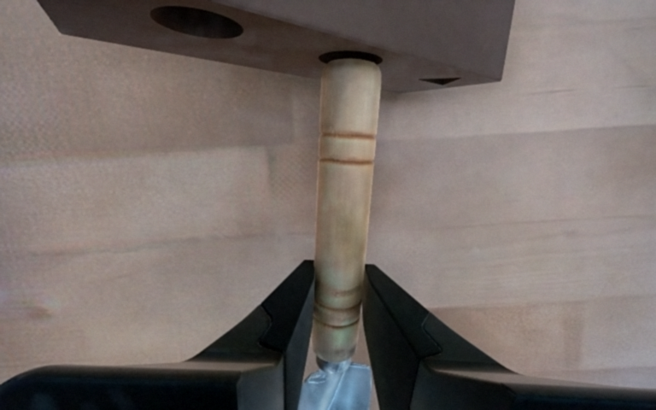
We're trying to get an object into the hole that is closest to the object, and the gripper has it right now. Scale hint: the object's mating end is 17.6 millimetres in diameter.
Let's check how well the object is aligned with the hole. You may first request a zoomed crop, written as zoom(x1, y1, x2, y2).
zoom(260, 20, 520, 280)
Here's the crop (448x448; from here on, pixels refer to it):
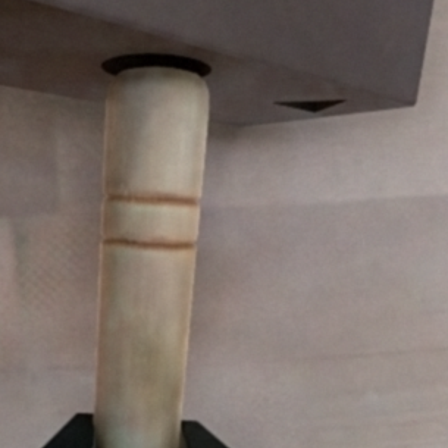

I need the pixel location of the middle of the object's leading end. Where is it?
(158, 72)

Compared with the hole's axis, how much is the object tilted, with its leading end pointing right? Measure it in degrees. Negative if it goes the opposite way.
-1

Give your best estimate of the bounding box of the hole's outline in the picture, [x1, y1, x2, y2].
[100, 53, 211, 82]

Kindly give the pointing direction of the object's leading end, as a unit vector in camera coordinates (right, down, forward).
[0.04, -0.97, -0.25]

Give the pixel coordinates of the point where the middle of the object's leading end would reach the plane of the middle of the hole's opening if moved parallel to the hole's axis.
(159, 69)

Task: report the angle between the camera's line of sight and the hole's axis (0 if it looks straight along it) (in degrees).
77

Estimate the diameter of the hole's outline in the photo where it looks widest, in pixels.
111

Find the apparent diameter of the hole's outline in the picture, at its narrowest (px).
28

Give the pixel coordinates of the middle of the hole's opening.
(155, 69)

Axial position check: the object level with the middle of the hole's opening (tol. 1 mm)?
Yes

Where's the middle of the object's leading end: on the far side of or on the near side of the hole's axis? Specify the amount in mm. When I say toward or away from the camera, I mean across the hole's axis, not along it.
0.0 mm

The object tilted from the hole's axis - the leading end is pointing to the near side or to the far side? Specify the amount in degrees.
2 degrees to the near side

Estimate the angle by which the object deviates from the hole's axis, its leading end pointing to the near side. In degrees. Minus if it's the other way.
+2
